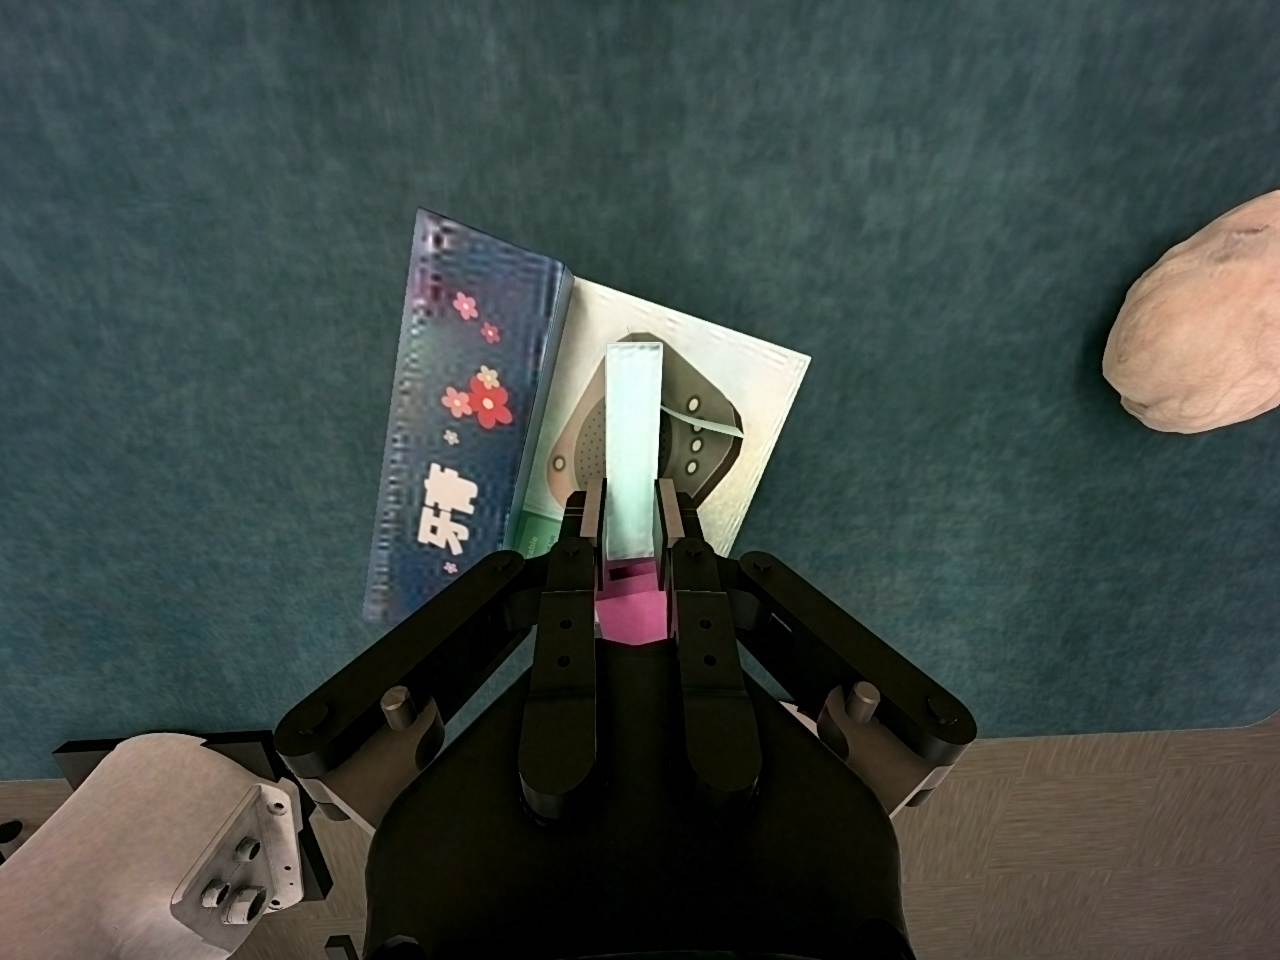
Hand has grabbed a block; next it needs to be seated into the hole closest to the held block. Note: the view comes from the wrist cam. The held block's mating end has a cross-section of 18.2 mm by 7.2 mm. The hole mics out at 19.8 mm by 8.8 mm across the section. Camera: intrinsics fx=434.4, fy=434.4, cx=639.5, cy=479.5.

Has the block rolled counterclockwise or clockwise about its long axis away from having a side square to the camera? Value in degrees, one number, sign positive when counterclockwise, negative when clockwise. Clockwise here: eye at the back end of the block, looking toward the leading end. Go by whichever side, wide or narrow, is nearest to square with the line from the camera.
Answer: 7

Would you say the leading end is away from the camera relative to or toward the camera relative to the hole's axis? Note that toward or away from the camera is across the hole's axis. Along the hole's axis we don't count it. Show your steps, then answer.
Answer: Leading end at [629, 555], hole at [633, 570]
Gap along the axis ≈ 5.9 mm
Pushed straight in, it lands at [632, 568]
Its miss has a component of 2.7 px away from the camera
Scale that way ≈ 1.26 px/mm
Offset = 2.7 / 1.26 = 2.1 mm
Answer: Away

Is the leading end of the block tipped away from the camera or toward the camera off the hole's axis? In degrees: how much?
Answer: Away, 2°

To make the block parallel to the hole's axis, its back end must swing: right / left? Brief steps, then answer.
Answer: Leading end at [629, 555]
50 mm back along its center line: [631, 430]
If it were straight, that would be at [602, 432]
The difference has a component of 28.0 px right
At about 2.81 px/mm, that's 28.0 / 2.81 = 10.0 mm
Its back end leans asin(10.0 / 50) = 12° that way, so its leading end points left
Answer: Left

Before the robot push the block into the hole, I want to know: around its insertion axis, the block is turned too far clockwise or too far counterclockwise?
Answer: Too far counterclockwise

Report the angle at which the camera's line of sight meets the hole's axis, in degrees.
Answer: 61°

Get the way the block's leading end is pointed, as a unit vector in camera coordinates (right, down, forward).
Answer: [-0.02, 0.94, 0.33]
